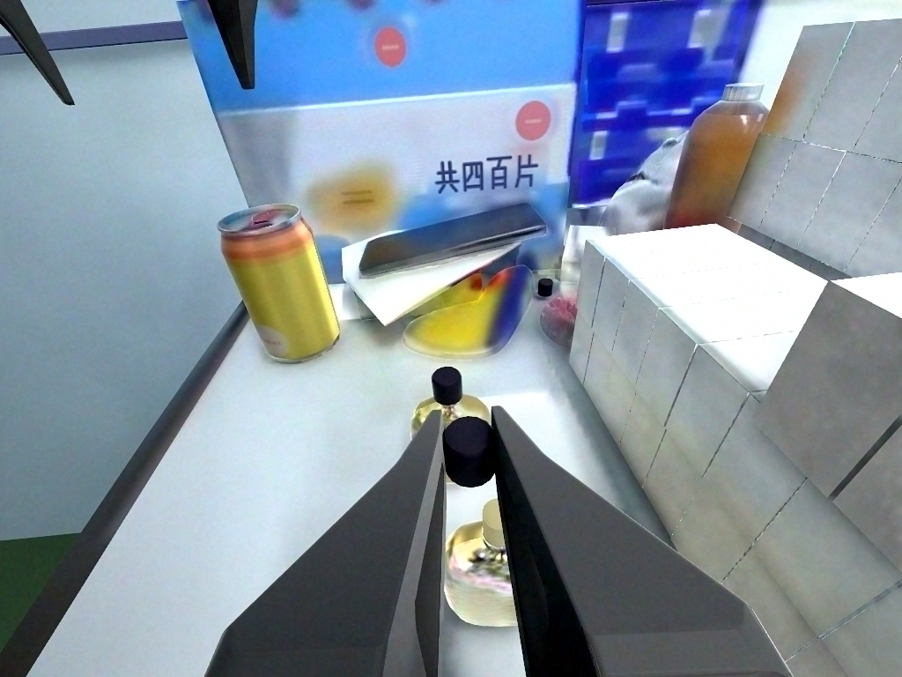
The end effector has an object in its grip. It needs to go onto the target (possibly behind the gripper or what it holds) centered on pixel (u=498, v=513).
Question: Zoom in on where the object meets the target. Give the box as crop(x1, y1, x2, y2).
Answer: crop(370, 440, 580, 650)
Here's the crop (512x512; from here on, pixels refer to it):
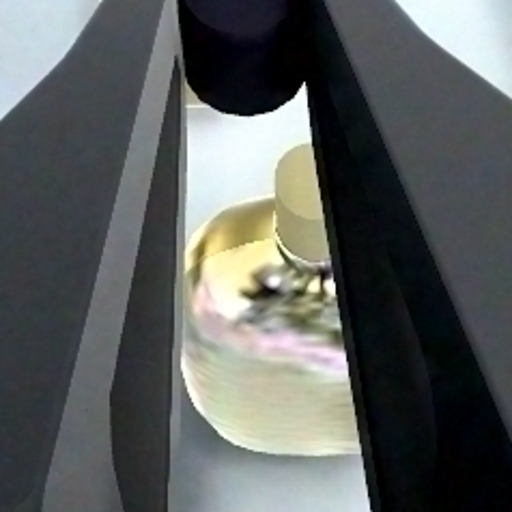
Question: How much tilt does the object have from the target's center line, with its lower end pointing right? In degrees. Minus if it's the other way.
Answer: 0
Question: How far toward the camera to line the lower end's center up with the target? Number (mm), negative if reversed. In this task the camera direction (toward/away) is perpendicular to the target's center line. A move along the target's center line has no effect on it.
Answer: -3.2
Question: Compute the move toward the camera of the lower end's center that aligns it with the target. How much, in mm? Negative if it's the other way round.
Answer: -3.2
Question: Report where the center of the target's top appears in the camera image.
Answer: [314, 179]
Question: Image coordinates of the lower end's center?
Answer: [245, 63]
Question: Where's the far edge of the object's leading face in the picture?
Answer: [245, 12]
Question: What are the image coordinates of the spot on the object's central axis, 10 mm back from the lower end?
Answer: [242, 9]
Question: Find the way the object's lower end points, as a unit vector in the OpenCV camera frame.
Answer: [0.07, 0.81, 0.58]
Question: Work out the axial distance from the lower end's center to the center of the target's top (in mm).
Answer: 31.6 mm
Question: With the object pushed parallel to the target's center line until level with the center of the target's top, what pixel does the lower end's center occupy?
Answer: [255, 201]
